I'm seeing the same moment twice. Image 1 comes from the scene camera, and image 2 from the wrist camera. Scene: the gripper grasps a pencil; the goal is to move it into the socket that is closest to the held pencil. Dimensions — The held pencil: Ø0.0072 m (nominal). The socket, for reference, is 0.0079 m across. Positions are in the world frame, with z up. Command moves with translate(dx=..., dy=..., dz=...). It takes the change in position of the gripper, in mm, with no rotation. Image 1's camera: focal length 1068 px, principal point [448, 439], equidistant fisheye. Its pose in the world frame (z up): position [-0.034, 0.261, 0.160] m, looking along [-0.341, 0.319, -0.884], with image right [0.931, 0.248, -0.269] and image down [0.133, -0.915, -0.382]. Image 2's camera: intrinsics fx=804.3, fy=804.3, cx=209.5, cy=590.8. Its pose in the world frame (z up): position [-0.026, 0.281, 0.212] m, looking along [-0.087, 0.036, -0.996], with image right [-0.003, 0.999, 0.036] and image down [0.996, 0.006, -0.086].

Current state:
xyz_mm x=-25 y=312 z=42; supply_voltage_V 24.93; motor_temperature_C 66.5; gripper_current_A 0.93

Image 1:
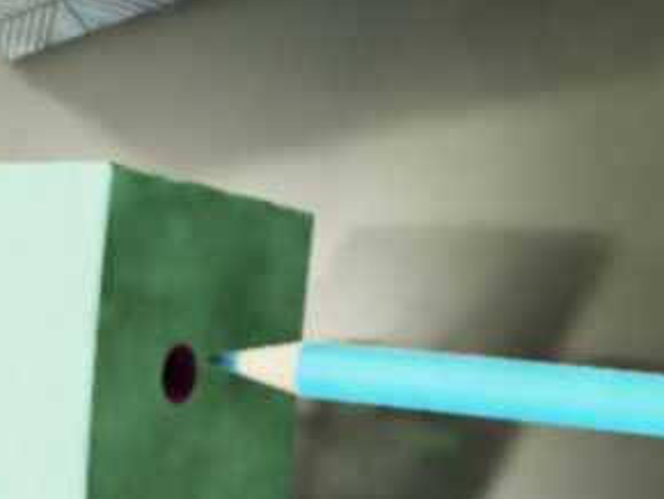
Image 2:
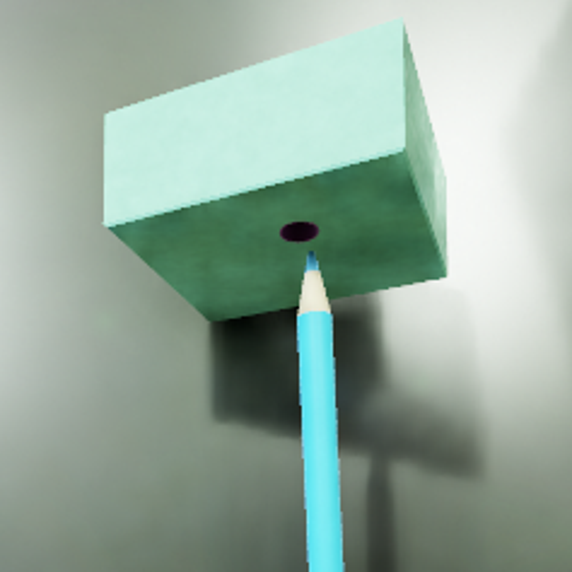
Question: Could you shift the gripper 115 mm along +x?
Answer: translate(dx=115, dy=0, dz=0)
